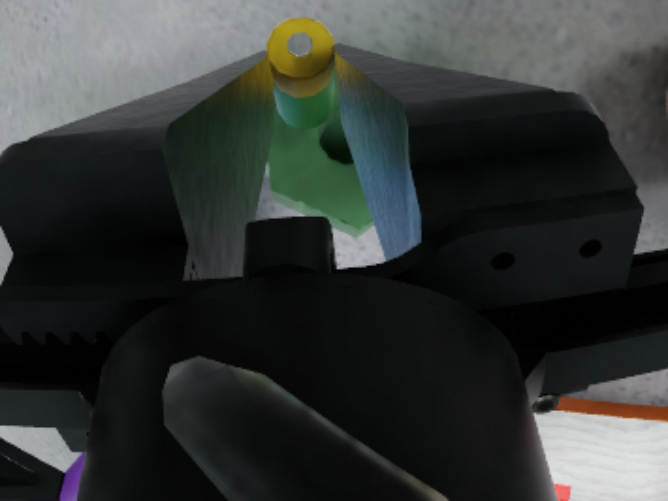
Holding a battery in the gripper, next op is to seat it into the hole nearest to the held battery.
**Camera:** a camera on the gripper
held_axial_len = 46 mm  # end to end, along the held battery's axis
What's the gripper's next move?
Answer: Move the battery 0.014 m to the right and 0.005 m toward the viewer. Then push it straight in.

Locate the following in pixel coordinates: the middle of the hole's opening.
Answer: (349,133)

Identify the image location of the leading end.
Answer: (305,103)

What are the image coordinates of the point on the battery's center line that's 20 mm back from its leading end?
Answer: (303,80)

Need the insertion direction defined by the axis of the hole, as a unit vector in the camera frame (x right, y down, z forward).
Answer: [-0.05, 0.31, 0.95]

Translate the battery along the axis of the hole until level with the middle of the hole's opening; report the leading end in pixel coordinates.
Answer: (306,115)
